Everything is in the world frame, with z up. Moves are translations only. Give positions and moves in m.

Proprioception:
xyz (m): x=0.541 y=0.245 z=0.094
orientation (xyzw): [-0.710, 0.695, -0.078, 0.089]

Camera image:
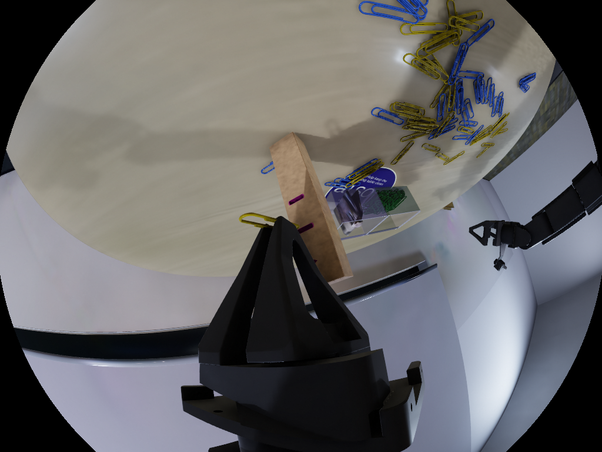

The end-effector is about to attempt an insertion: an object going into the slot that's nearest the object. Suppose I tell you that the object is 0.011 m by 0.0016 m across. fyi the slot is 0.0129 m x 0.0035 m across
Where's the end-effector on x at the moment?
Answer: 0.541 m
